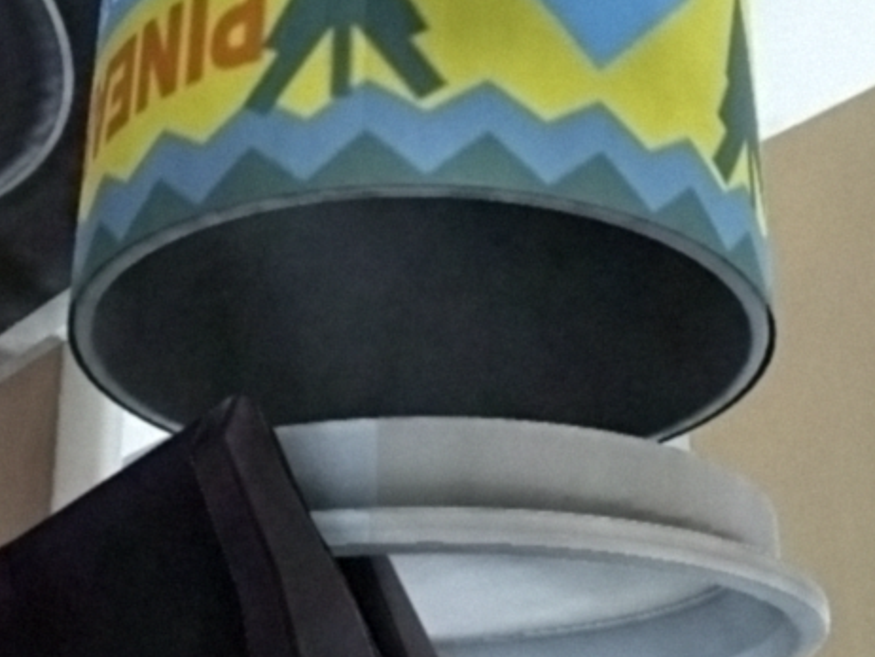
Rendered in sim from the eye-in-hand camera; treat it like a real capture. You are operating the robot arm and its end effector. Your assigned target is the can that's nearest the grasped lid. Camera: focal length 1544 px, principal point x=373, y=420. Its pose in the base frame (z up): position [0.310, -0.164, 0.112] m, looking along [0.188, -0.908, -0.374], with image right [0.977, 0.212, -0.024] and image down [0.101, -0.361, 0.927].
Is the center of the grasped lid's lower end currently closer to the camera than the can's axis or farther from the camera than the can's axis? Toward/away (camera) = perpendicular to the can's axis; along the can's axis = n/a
closer
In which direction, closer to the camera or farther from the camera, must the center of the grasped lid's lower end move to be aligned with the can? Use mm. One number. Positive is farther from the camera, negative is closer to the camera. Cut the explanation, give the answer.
3
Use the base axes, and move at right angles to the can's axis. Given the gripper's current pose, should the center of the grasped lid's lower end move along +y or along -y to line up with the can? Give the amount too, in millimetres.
3 mm -y
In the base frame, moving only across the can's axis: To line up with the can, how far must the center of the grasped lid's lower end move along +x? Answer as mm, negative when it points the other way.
0
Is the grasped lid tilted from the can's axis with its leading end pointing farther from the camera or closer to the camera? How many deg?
1° closer
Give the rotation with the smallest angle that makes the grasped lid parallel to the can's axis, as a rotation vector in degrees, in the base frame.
[-1, -1, 0]
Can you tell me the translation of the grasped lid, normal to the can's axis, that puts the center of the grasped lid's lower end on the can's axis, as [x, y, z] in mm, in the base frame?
[0.0, -2.9, 0.0]
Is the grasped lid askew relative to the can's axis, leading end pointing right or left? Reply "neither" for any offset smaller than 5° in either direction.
neither
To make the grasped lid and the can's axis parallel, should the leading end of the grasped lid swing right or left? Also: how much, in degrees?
1° right
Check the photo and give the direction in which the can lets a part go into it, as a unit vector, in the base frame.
[0.00, 0.00, -1.00]
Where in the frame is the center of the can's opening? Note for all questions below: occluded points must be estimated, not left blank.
x=418, y=362
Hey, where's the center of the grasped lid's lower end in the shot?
x=424, y=538
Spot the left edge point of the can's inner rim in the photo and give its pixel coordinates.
x=95, y=358
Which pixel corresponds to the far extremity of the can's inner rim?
x=417, y=473
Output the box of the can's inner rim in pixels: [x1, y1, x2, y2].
[90, 199, 750, 472]
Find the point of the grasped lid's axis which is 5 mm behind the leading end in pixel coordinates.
x=424, y=595
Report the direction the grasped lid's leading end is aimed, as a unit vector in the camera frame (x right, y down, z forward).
[0.01, -0.93, 0.36]
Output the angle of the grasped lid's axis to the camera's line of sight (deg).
73
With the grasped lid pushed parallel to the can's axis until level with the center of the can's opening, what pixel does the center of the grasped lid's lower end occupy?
x=426, y=349
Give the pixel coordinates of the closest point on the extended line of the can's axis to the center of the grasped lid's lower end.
x=415, y=547
